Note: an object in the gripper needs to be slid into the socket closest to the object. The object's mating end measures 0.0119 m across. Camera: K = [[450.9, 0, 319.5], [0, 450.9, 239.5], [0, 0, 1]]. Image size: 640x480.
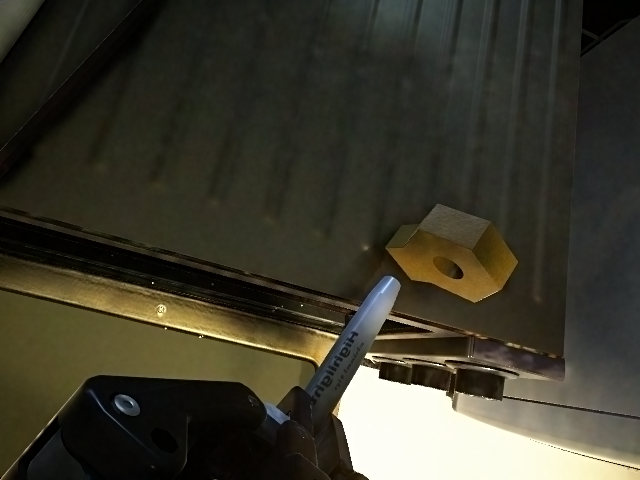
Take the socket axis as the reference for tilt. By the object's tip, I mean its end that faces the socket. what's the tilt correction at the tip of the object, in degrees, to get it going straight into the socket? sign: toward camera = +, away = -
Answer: +11°
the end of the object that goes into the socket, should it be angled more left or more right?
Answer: right
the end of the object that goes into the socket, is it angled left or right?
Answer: left
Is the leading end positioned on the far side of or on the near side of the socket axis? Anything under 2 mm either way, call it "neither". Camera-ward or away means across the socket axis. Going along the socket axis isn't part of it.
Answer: Far side
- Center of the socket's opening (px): (447, 267)
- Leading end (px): (392, 282)
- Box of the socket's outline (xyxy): [432, 256, 463, 279]
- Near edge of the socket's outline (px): (453, 261)
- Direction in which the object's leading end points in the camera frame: [0.53, -0.66, 0.53]
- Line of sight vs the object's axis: 57°
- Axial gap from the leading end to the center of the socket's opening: 19.8 mm
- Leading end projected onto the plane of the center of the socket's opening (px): (414, 252)
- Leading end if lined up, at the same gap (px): (426, 299)
